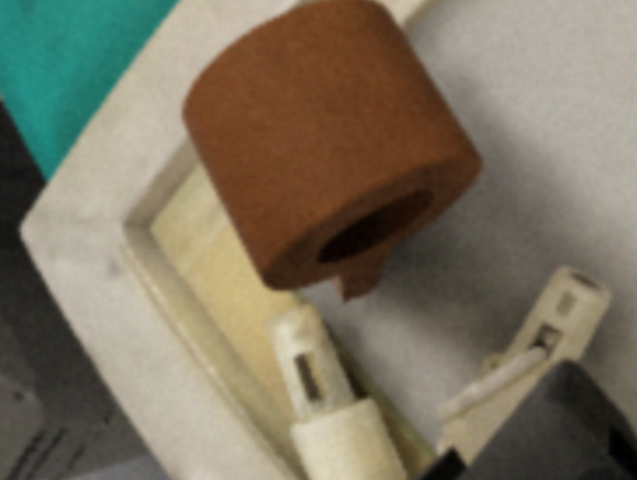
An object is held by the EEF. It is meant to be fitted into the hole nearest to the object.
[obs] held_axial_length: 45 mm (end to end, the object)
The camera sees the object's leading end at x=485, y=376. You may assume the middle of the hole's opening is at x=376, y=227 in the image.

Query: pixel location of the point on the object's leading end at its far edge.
x=485, y=377

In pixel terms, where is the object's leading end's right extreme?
x=538, y=343

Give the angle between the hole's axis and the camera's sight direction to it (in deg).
76.6 degrees

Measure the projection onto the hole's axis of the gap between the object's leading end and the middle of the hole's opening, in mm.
29.2 mm

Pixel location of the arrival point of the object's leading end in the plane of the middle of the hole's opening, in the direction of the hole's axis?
x=386, y=215

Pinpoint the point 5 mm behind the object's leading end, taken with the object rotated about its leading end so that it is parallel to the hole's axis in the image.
x=504, y=404

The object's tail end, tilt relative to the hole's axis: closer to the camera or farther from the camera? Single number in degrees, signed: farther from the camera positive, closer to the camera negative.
-0.1

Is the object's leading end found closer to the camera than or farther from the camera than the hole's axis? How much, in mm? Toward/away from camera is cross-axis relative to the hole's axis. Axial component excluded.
Unclear from this view: somewhere between 7.0 mm closer and 4.0 mm farther. A closer look or another angle would help.

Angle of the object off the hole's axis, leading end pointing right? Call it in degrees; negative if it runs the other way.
-0.1

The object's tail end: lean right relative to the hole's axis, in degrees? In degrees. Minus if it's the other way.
+0.1

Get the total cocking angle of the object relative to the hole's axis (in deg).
0.2 degrees
